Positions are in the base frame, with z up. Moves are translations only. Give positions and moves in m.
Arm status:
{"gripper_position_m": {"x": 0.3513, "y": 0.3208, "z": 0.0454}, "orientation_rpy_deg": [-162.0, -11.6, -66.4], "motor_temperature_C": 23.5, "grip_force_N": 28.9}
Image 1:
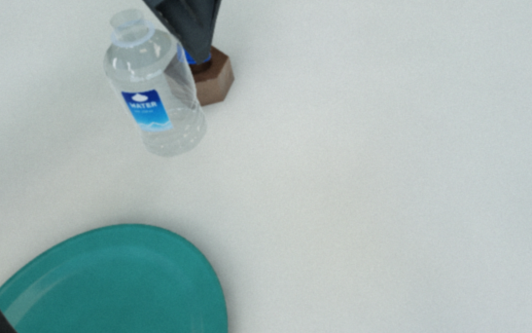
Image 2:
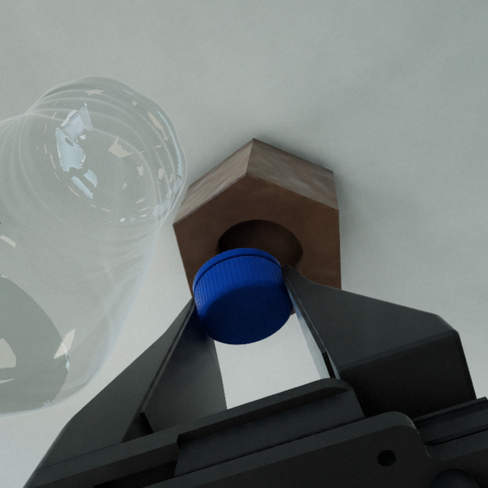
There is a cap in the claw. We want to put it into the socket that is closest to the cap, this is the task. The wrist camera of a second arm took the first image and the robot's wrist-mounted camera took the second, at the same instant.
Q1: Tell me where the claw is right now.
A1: {"x": 0.3513, "y": 0.3208, "z": 0.0454}
